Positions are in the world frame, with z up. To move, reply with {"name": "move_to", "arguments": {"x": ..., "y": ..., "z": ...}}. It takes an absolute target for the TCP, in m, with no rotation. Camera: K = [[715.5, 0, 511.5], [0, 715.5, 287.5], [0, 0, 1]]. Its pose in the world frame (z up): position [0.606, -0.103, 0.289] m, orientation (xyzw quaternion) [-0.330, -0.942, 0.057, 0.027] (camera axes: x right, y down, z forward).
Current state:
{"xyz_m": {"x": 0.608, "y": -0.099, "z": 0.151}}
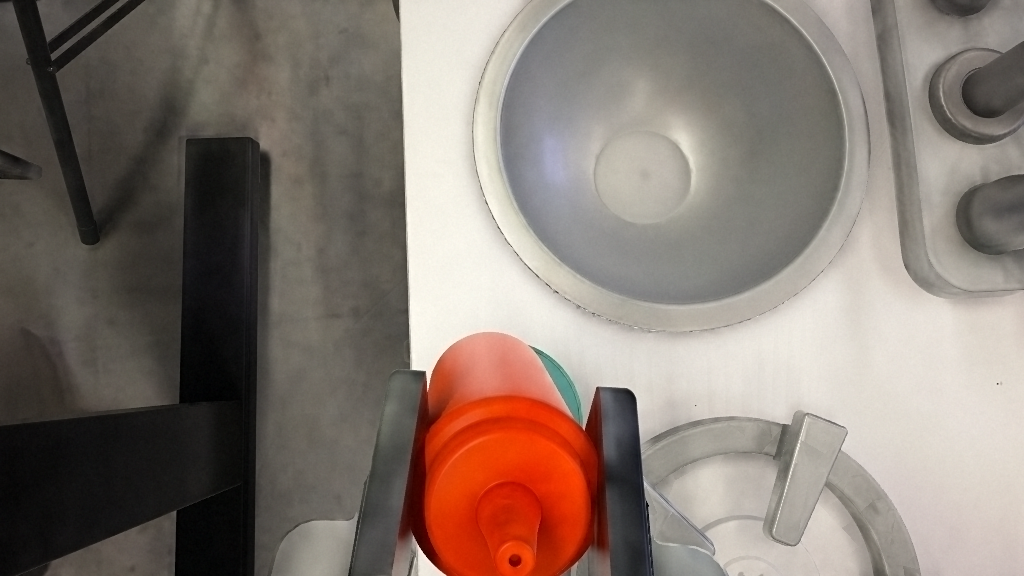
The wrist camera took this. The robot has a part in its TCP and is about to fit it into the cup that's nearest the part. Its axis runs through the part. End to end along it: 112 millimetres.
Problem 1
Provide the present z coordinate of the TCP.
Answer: 0.151 m

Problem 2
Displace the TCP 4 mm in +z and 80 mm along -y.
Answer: {"name": "move_to", "arguments": {"x": 0.608, "y": -0.179, "z": 0.155}}

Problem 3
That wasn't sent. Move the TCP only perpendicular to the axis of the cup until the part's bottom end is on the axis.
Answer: {"name": "move_to", "arguments": {"x": 0.611, "y": -0.089, "z": 0.151}}
